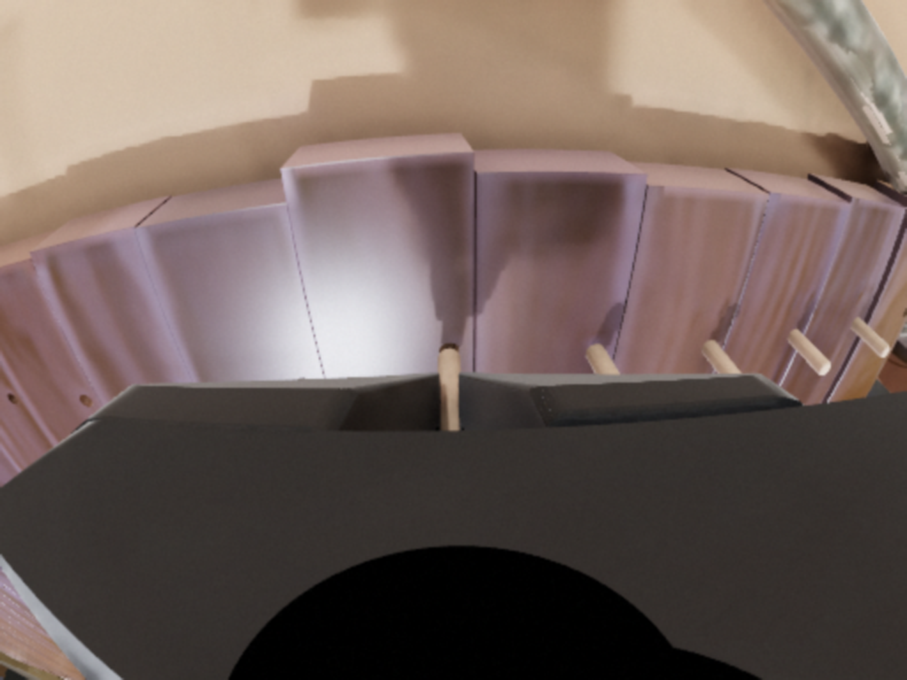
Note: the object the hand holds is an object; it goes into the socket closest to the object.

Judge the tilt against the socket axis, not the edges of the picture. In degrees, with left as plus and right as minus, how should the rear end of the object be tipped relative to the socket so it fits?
-6°
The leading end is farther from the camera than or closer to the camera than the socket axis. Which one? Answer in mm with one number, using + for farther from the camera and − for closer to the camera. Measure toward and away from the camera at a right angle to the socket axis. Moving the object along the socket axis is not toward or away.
-0.6
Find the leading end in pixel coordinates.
[449, 355]
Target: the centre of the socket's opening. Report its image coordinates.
[449, 351]
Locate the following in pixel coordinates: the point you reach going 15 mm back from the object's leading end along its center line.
[449, 400]
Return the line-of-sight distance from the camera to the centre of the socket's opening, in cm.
11.8 cm
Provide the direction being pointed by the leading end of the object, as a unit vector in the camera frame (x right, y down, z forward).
[-0.02, -0.66, 0.75]
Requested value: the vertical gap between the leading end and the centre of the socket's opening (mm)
2.4
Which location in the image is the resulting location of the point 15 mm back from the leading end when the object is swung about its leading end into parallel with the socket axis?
[456, 395]
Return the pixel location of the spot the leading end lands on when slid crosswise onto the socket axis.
[450, 357]
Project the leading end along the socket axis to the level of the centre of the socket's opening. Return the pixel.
[448, 349]
